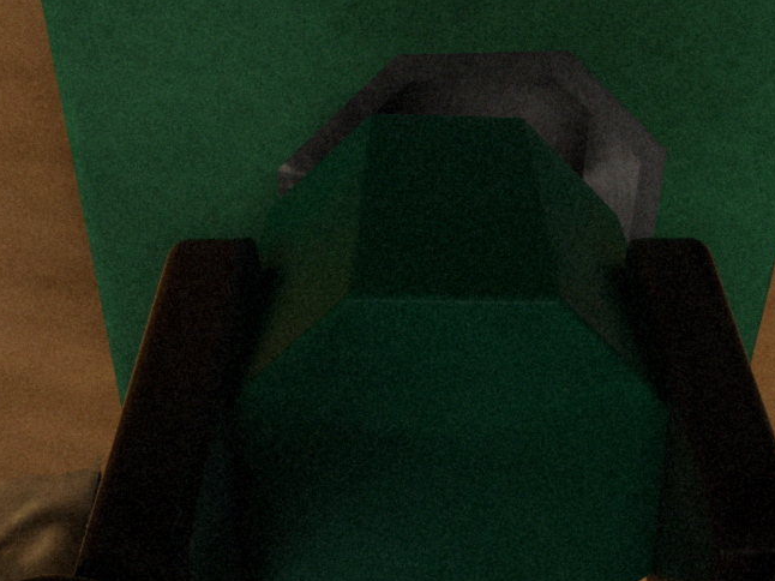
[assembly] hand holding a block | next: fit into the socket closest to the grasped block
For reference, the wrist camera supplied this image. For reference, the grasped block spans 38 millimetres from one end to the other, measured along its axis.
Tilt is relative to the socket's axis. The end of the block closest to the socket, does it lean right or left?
It leans right.

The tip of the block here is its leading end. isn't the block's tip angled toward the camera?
no

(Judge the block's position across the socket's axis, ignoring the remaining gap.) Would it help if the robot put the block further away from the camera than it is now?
Yes

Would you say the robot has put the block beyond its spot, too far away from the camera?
No

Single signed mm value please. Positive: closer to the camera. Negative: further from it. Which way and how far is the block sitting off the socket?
3.0

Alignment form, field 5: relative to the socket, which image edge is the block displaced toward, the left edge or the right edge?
Left edge
